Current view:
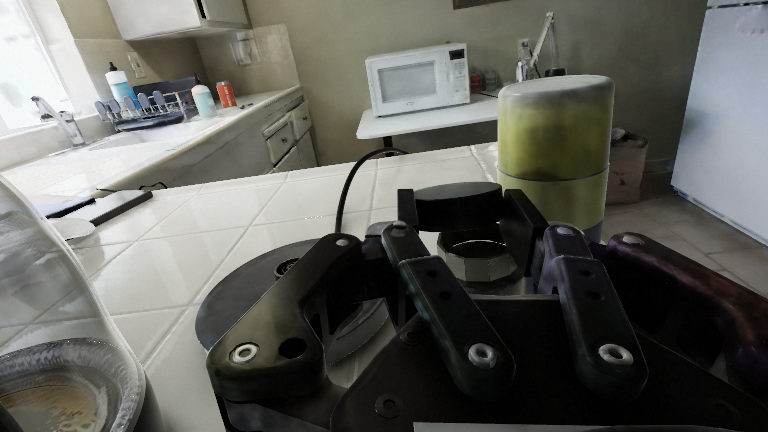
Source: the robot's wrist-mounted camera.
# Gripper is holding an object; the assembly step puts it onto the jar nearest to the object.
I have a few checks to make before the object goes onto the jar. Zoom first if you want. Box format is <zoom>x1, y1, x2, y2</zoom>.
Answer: <zoom>360, 120, 570, 330</zoom>
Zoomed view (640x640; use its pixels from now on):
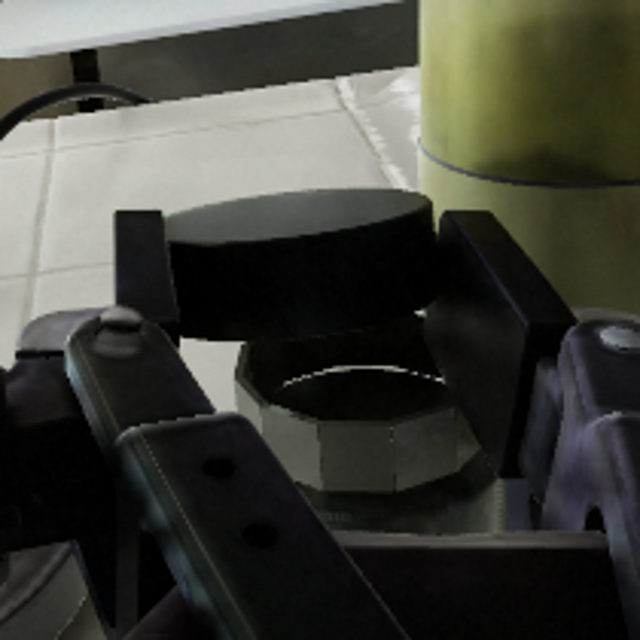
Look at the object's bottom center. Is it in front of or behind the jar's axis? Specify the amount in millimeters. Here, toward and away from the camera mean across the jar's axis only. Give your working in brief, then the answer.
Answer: Bottom at (289, 304), jar at (359, 359)
Gap along the axis ≈ 9.3 mm
Pushed straight on, it lands at (293, 356)
Its miss has a component of 6.6 px away from the viewer
Scale that way ≈ 3.15 px/mm
Offset = 6.6 / 3.15 = 2.1 mm
Answer: 2.1 mm behind
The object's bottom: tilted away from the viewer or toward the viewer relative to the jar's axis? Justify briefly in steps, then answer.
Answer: If it were straight, the object would be seen about 63° from end-on
It's seen about 76° from end-on
Its tail end leans 76 - 63 = 13° away from the viewer, so its bottom points toward the viewer
Answer: toward
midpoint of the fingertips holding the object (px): (290, 268)
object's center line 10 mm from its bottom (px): (282, 240)
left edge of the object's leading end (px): (147, 317)
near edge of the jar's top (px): (367, 427)
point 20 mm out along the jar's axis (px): (353, 241)
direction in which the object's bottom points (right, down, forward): [0.14, 0.97, 0.21]
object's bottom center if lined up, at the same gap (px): (356, 306)
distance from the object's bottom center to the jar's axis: 10.1 mm
